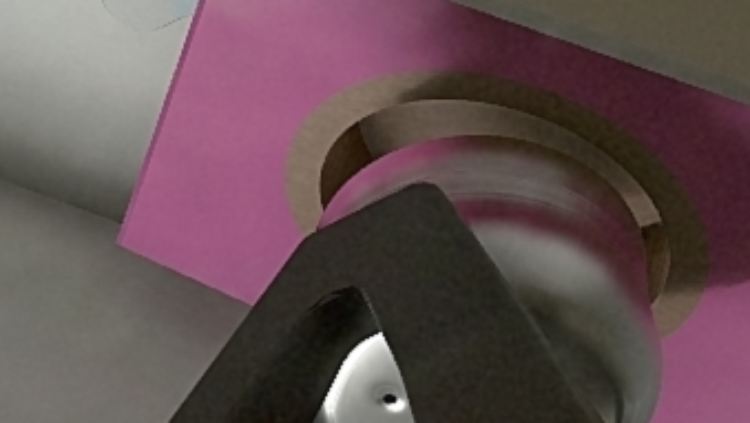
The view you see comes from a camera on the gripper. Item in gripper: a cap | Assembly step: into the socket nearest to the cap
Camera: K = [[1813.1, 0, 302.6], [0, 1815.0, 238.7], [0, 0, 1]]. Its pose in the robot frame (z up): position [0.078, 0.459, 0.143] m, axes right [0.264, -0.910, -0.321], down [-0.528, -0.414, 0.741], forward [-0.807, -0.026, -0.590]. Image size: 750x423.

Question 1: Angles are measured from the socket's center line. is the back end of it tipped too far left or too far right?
right
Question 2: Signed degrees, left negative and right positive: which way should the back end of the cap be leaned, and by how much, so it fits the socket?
-12°
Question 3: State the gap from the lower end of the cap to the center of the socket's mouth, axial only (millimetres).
7
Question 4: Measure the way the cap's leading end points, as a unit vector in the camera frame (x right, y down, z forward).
[0.08, -0.64, 0.77]
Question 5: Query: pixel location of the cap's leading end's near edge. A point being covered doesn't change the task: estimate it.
[514, 136]
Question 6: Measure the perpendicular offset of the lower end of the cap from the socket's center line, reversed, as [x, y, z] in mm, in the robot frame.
[-1.9, -0.2, 0.0]
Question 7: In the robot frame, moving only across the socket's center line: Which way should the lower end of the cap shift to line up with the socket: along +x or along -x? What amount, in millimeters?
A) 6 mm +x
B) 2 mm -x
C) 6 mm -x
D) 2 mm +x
B
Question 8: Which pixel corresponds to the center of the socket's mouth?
[490, 229]
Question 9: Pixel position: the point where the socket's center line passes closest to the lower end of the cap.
[472, 278]
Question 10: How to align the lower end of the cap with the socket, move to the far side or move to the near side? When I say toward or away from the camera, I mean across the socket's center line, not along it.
Far side
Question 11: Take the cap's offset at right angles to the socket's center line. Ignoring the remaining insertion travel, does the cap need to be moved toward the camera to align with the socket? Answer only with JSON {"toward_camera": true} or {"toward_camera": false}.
{"toward_camera": false}
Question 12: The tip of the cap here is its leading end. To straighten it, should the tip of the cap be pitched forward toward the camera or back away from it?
The tip should be pitched forward toward the camera.
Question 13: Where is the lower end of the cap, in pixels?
[477, 268]
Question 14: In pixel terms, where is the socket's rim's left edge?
[321, 170]
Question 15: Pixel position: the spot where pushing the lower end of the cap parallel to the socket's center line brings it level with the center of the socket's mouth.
[494, 218]
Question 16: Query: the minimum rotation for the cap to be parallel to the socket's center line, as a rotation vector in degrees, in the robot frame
[-10, -15, 0]
